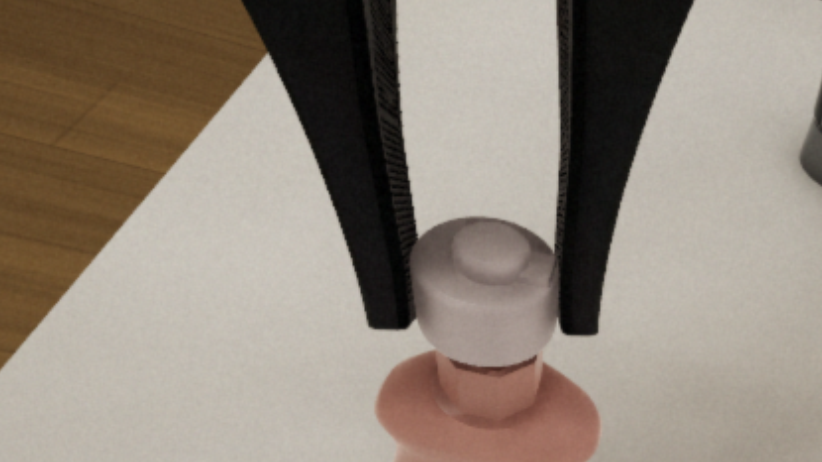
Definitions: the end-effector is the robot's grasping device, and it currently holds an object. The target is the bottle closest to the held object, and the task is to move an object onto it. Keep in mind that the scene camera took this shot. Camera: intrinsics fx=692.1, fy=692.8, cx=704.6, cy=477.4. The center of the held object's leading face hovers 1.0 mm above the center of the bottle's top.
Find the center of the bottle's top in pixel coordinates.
[490, 336]

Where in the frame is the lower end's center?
[488, 320]

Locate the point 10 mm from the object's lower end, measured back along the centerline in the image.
[487, 280]

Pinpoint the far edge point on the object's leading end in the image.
[487, 275]

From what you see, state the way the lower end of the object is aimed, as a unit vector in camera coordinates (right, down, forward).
[-0.23, 0.55, 0.80]

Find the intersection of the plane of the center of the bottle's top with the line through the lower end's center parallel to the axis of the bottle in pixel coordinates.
[488, 324]

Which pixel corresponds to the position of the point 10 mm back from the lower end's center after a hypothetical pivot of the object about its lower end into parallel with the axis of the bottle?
[487, 281]

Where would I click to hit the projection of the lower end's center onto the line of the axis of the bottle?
[490, 332]

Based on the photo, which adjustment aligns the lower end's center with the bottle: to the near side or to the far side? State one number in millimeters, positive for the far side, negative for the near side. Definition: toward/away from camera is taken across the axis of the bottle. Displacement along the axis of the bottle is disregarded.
-3.1

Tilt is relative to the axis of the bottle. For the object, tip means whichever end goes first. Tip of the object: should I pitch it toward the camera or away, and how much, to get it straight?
Away, 3°

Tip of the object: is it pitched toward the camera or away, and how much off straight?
Toward, 3°
